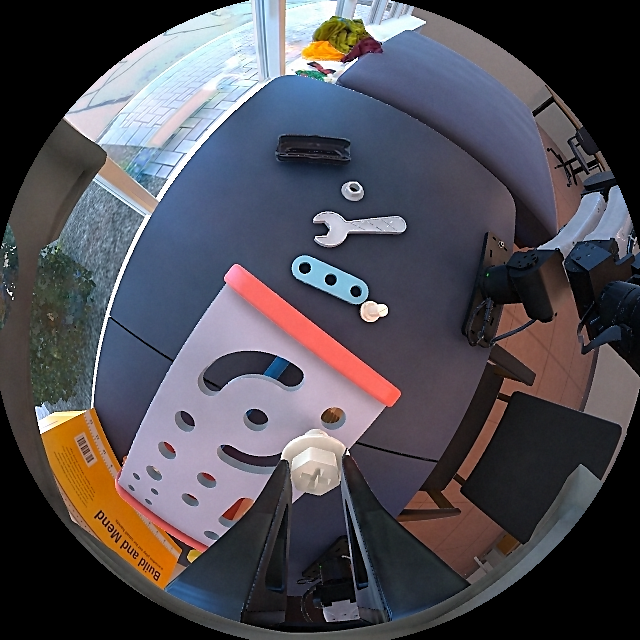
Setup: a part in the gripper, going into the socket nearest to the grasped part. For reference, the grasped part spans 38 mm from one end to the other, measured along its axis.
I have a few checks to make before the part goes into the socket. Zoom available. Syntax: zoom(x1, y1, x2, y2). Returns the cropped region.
zoom(260, 400, 360, 500)
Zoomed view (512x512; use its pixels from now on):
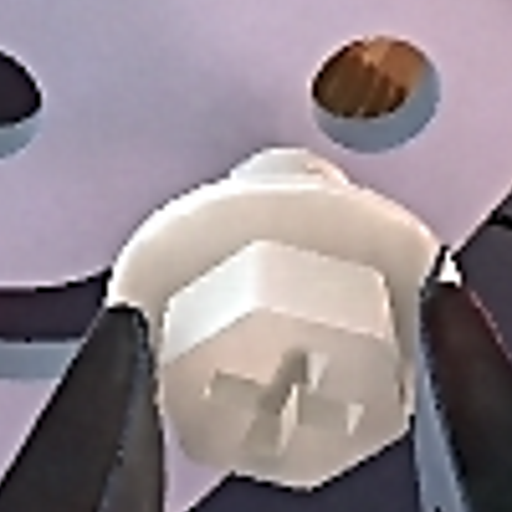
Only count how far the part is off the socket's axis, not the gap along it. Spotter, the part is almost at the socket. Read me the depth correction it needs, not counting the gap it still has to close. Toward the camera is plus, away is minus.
+4.7 mm
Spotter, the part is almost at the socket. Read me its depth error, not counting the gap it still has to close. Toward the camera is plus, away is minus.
-4.7 mm
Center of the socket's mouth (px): (375, 96)
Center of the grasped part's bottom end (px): (284, 191)
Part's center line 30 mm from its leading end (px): (280, 350)
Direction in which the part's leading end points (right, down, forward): [-0.01, -0.01, 1.00]
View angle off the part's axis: 30°
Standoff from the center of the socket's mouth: 9.1 mm
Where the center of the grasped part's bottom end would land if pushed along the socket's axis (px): (278, 155)
